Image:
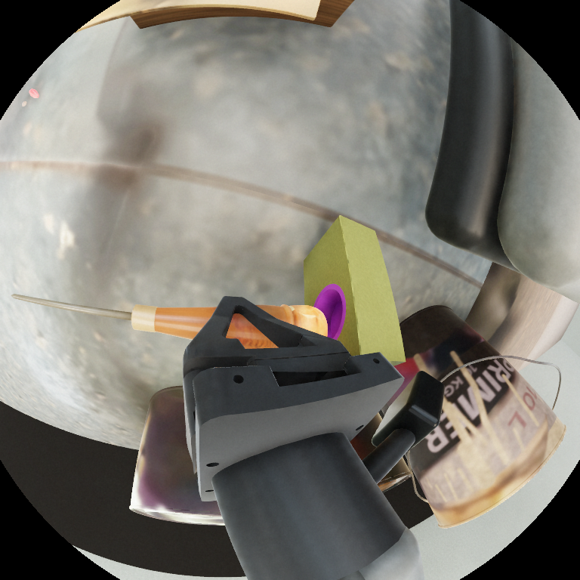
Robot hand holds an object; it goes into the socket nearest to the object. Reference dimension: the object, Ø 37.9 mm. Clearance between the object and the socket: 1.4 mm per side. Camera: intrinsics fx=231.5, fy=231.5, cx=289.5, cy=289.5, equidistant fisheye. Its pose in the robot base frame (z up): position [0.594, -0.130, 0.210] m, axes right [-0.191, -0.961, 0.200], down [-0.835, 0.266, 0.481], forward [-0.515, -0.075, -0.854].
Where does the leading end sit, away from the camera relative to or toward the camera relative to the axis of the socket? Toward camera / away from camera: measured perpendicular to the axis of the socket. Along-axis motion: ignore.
away
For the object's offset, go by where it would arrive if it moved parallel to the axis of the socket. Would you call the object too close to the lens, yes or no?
No
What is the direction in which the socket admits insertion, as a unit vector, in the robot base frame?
[-0.54, -0.84, 0.00]
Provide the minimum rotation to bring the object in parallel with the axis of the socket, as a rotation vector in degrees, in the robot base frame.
[-4, 2, -5]
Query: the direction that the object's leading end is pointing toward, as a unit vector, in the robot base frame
[-0.46, -0.89, -0.08]
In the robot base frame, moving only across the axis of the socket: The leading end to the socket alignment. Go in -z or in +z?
-z
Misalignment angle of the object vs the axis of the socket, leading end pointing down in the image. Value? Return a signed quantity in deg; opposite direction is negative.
-7
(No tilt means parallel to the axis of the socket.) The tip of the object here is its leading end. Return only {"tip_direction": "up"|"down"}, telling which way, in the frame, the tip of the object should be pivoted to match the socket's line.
{"tip_direction": "down"}
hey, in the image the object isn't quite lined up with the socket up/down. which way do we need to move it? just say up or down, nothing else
up
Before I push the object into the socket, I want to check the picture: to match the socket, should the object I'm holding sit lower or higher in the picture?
higher
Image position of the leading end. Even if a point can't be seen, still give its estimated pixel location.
[317, 331]
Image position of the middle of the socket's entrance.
[326, 316]
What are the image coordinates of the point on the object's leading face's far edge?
[308, 329]
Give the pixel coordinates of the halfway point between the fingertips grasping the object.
[229, 318]
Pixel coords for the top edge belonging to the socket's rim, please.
[331, 288]
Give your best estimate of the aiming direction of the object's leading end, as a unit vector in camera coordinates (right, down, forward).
[0.92, 0.11, 0.37]
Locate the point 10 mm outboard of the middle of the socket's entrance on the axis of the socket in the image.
[314, 313]
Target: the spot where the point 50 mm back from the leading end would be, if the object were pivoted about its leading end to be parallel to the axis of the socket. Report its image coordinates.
[252, 319]
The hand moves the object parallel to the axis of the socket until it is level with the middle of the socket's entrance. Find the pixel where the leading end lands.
[319, 331]
